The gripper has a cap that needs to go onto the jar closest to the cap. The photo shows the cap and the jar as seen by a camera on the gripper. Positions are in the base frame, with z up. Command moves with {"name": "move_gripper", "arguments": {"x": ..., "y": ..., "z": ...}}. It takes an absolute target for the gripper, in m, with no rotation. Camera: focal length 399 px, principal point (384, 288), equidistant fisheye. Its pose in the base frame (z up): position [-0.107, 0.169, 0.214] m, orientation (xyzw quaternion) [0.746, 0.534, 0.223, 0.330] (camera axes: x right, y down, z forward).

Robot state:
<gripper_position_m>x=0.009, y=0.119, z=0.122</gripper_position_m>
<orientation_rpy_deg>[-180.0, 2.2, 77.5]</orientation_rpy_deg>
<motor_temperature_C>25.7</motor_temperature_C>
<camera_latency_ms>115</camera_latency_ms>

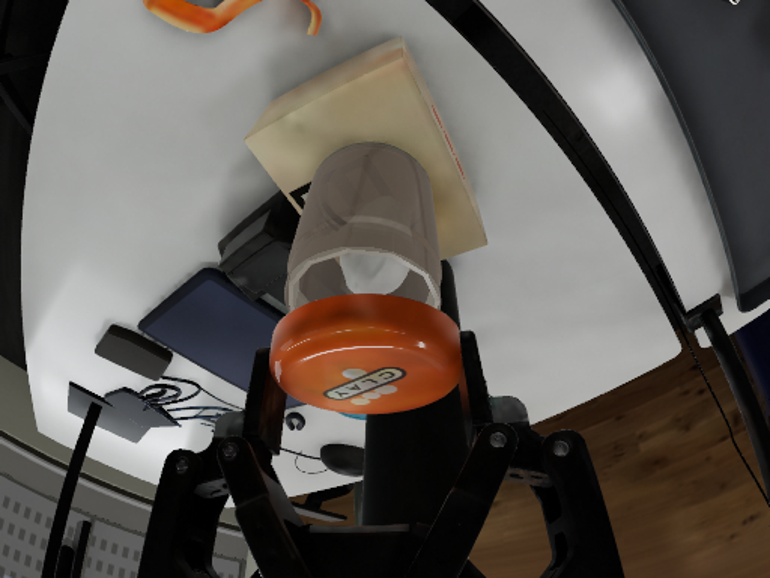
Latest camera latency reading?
115 ms
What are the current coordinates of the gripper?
x=0.009, y=0.119, z=0.122
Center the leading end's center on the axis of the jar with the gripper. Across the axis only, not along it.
{"name": "move_gripper", "arguments": {"x": 0.011, "y": 0.115, "z": 0.122}}
